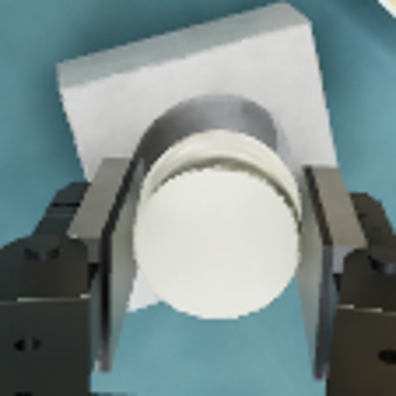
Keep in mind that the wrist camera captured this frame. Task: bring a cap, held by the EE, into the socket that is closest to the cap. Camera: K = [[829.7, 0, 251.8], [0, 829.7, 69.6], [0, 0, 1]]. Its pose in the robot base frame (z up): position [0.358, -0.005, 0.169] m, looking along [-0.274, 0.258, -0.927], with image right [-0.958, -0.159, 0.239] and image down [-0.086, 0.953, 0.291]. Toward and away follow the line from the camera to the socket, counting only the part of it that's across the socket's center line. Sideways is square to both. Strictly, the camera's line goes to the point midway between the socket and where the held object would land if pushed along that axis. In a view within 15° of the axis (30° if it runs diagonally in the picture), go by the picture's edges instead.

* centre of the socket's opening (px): (213, 171)
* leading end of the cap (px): (219, 202)
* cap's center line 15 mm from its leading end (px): (218, 235)
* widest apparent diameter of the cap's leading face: 152 px
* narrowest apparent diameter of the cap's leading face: 140 px
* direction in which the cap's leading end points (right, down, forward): [-0.02, -0.25, 0.97]
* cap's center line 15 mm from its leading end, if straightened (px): (236, 238)
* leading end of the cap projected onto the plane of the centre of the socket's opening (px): (213, 189)

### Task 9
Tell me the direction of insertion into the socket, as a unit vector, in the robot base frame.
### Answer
[0.00, 0.00, -1.00]

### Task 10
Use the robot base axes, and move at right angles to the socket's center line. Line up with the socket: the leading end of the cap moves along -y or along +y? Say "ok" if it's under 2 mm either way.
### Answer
-y

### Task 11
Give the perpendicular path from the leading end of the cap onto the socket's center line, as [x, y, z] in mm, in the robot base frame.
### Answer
[0.7, -3.9, 0.0]

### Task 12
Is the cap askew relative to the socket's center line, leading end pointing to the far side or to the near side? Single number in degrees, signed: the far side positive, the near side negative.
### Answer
8

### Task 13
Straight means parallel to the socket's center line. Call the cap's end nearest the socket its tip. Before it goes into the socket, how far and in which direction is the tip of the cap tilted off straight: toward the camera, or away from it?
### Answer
8° away from the camera

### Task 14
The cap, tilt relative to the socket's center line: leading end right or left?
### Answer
right

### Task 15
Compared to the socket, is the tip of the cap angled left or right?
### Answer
Right.

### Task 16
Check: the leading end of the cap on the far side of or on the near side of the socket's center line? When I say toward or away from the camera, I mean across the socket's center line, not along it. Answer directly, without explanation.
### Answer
far side
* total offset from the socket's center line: 4.0 mm
